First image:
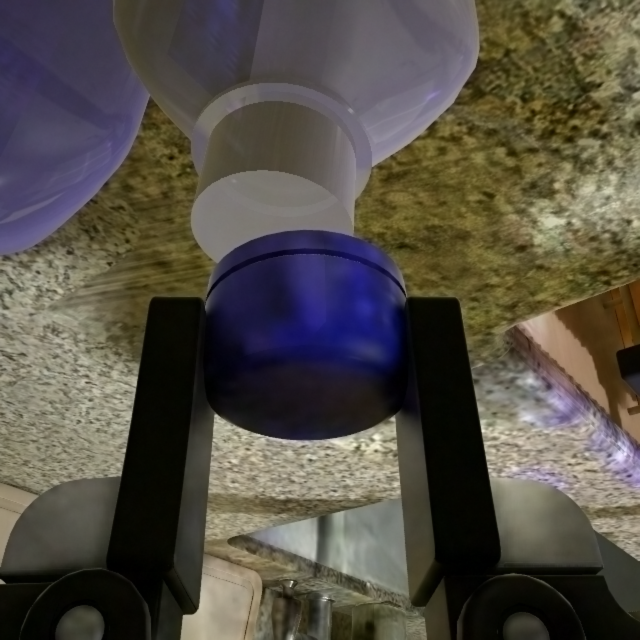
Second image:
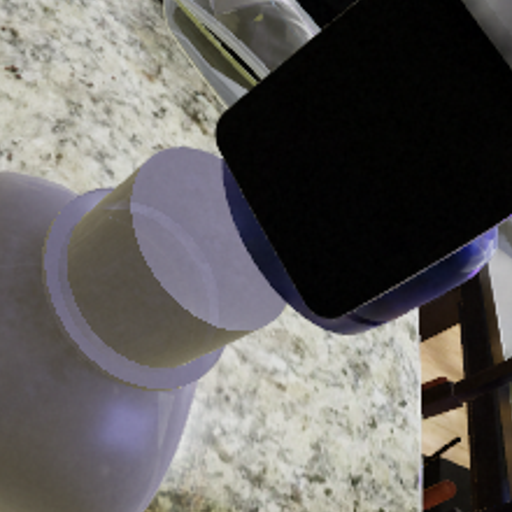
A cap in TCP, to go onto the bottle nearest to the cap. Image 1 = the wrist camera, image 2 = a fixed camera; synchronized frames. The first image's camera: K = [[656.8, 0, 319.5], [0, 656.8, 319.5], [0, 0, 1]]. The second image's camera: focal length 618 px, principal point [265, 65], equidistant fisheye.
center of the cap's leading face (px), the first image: [306, 295]
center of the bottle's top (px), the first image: [271, 232]
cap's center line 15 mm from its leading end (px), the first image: [307, 379]
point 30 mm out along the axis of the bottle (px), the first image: [248, 397]
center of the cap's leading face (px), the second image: [311, 221]
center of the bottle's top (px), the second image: [218, 234]
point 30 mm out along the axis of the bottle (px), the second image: [404, 100]
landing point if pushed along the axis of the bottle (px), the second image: [263, 252]
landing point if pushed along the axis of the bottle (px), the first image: [310, 251]

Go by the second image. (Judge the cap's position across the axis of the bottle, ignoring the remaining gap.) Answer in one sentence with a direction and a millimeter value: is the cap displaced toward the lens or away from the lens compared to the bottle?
It is displaced 5 mm away from the lens.

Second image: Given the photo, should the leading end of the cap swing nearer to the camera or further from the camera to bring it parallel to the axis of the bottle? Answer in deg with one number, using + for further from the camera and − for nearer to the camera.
+4

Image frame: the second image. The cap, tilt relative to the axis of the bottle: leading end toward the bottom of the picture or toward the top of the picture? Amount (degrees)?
up, 2°

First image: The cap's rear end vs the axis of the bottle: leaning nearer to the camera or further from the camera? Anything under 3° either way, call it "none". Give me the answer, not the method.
none

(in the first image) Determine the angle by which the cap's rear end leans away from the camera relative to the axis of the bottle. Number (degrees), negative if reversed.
+1
